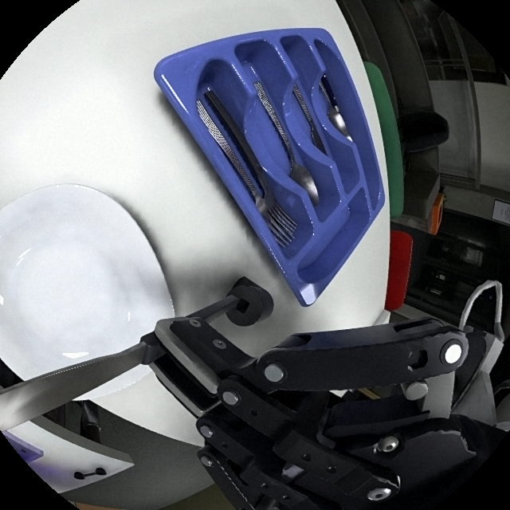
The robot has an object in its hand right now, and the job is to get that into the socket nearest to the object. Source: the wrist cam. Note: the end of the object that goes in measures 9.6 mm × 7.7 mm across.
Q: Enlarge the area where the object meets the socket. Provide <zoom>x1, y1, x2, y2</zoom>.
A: <zoom>170, 250, 270, 350</zoom>
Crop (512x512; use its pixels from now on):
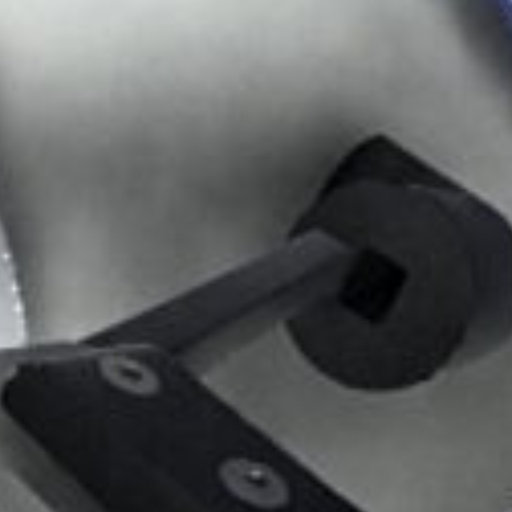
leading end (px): x=323, y=259
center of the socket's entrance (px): x=372, y=286
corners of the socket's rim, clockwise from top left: x=365, y=243, x=411, y=271, x=379, y=329, x=334, y=300
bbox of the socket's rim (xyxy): [334, 243, 411, 329]
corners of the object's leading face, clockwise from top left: x=315, y=226, x=353, y=248, x=332, y=292, x=294, y=270
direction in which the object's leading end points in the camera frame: [0.23, 0.01, 0.97]
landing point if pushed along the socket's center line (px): x=363, y=259
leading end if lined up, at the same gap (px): x=333, y=289
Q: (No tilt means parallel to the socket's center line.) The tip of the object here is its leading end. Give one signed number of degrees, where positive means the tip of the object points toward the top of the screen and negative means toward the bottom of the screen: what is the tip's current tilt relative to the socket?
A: 11
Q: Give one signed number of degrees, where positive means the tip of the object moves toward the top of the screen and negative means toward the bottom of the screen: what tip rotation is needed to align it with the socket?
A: -11
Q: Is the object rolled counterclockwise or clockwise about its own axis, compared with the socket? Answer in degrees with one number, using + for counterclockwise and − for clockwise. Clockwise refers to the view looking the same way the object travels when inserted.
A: 0
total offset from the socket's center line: 0.54 cm
